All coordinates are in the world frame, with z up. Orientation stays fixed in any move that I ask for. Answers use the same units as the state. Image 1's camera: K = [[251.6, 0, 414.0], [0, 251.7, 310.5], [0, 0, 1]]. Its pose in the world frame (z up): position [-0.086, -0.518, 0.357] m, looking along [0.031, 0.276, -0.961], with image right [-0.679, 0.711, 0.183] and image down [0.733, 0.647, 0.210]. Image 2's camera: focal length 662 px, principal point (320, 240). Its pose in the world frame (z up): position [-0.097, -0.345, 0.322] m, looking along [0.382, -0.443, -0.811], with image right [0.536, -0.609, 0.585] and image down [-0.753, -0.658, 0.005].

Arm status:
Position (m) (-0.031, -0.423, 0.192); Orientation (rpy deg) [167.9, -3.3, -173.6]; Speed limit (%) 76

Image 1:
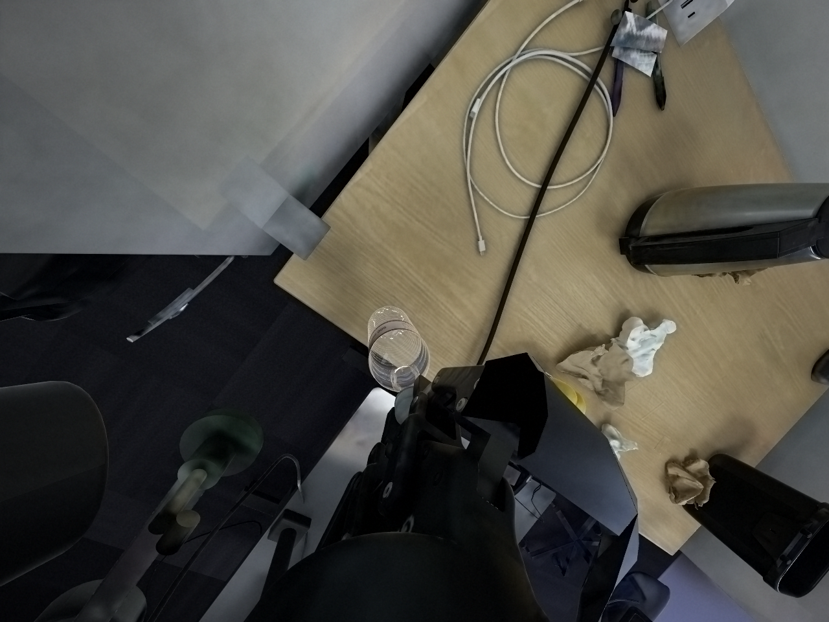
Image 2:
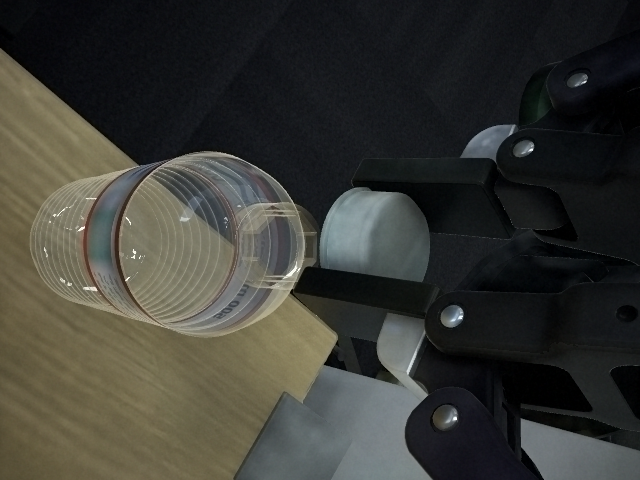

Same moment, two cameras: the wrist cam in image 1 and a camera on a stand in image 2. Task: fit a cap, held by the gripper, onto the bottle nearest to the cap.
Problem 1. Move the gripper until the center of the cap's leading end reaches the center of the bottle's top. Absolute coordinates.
(-0.031, -0.424, 0.159)

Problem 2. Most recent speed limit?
76%
